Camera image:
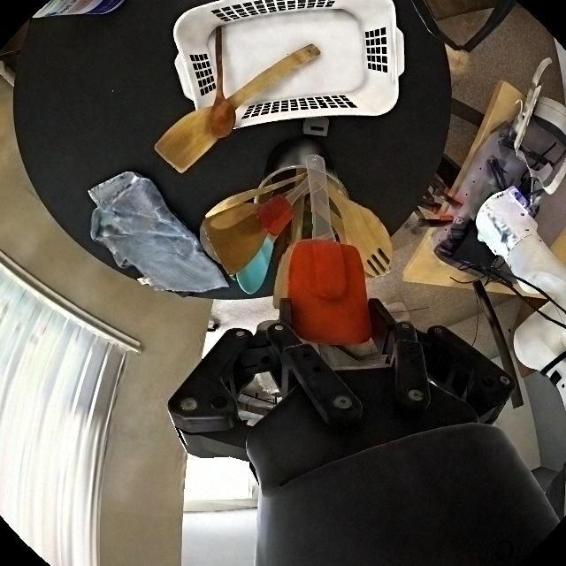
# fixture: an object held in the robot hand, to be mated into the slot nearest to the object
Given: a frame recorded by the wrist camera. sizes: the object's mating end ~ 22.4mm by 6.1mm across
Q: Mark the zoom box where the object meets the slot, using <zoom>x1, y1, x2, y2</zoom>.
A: <zoom>240, 110, 340, 210</zoom>
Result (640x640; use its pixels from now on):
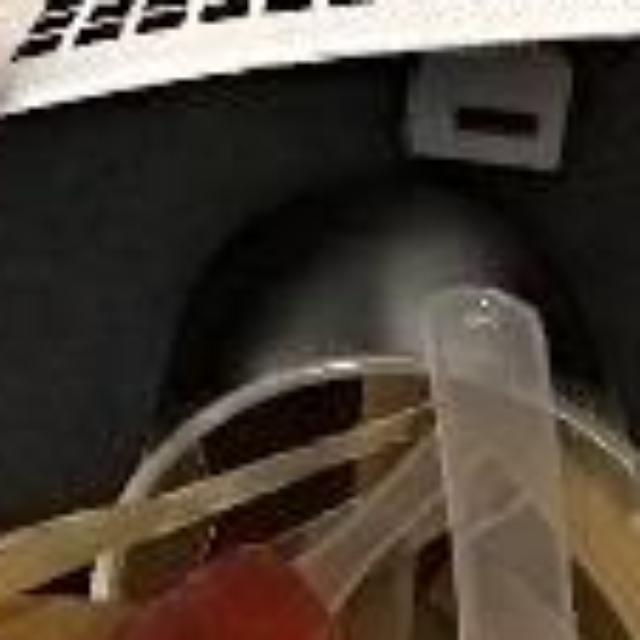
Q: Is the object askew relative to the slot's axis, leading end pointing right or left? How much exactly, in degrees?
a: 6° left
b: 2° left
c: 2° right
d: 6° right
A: c
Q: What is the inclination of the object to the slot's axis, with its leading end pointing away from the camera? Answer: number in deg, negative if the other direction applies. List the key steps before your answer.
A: If it were straight, the object would be seen about 22° from end-on
It's seen about 25° from end-on
Its back end leans 25 - 22 = 3° away from the camera, so its leading end points towards the camera
Final answer: -3
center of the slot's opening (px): (496, 122)
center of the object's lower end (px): (476, 294)
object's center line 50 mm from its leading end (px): (493, 408)
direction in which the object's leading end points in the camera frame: [0.04, -0.80, 0.59]
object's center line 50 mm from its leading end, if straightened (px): (498, 395)
